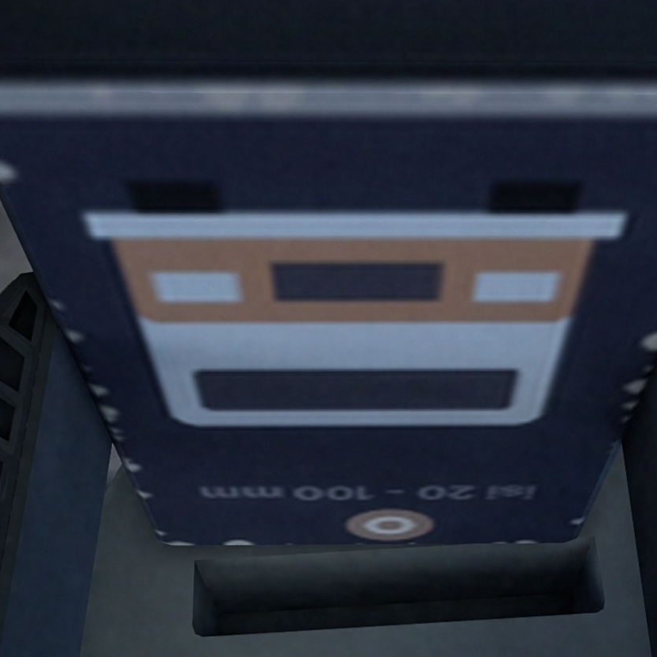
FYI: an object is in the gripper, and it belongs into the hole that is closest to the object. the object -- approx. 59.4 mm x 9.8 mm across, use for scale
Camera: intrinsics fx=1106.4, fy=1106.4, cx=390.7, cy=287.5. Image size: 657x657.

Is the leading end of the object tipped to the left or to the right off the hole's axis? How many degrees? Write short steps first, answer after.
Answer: Leading end at (368, 514)
50 mm back along its center line: (369, 341)
If it were straight, that would be at (360, 338)
The difference has a component of 8.4 px to the right
At about 9.5 px/mm, that's 8.4 / 9.5 = 0.9 mm
Its tail end leans asin(0.9 / 50) = 1° that way, so its leading end points to the left
So: Left, 1°
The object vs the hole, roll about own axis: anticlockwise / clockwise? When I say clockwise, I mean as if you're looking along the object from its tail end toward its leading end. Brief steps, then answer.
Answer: Across its leading end, its midline runs from (163, 515) to (572, 513)
Matched to the hole, that would run from (162, 525) to (570, 504)
So it's rolled about 3° clockwise
So: Clockwise
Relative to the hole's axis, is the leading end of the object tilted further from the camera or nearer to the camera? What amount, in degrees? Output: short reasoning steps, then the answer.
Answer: Leading end at (368, 514)
50 mm back along its center line: (369, 341)
If it were straight, that would be at (360, 338)
The difference has a component of 3.6 px nearer to the camera
At about 8.21 px/mm, that's 3.6 / 8.21 = 0.4 mm
Its tail end leans asin(0.4 / 50) = 0° that way
So: 0°
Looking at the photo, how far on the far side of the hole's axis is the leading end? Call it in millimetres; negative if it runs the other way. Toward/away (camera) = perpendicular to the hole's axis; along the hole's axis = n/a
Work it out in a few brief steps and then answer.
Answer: Leading end at (368, 514), hole at (398, 585)
Gap along the axis ≈ 12.8 mm
Pushed straight in, it lands at (369, 545)
Its miss has a component of 40.8 px further from the camera
Scale that way ≈ 6.44 px/mm
Offset = 40.8 / 6.44 = 6.3 mm
So: +6.3
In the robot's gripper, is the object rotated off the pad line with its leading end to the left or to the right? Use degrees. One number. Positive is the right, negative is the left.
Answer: 0
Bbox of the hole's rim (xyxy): [191, 536, 607, 637]
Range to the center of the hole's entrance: 17.2 cm
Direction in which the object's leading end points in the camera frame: [-0.02, 0.54, 0.84]
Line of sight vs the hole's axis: 18°
